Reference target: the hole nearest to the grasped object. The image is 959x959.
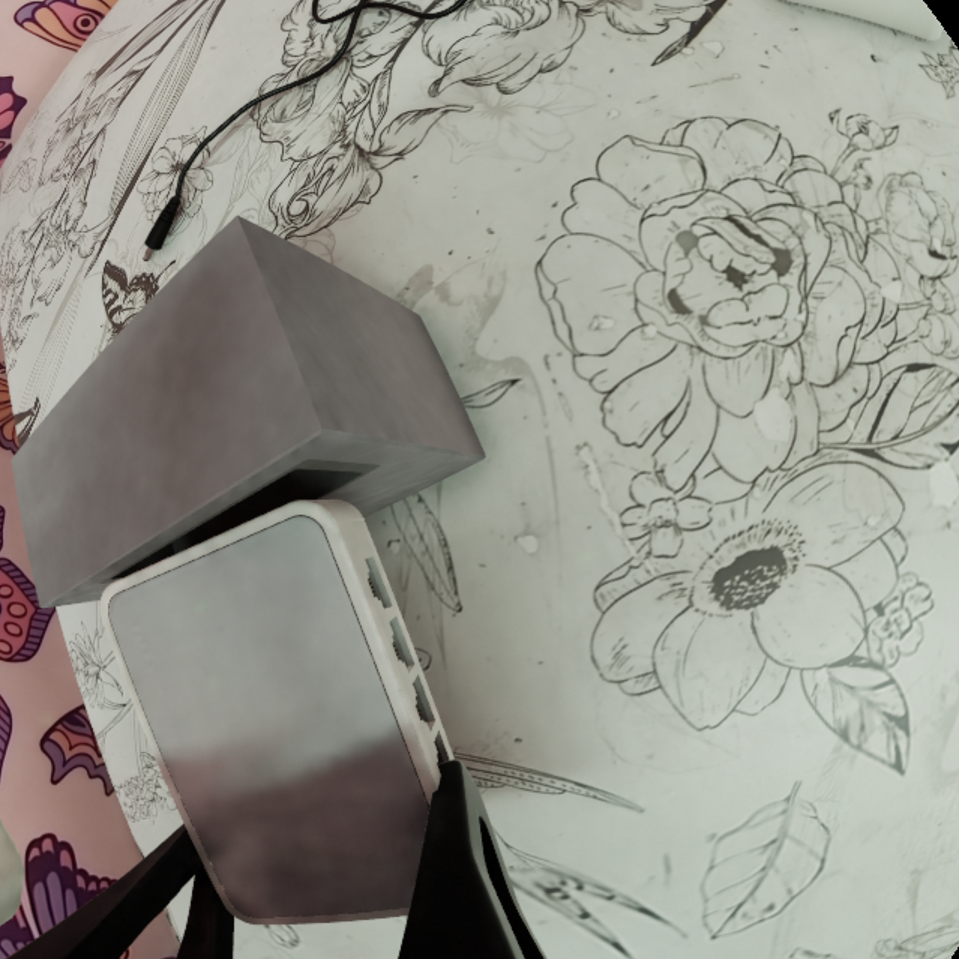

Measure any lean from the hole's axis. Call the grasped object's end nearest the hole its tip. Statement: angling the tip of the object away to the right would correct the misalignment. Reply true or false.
true
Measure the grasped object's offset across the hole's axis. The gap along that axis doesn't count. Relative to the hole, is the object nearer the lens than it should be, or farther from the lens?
Nearer
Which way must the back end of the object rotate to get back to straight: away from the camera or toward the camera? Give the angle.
Toward the camera, 5°
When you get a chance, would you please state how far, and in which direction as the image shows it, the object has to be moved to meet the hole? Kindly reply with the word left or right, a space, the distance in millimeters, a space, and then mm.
right 3.1 mm
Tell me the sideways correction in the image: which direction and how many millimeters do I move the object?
Right, 3.1 mm
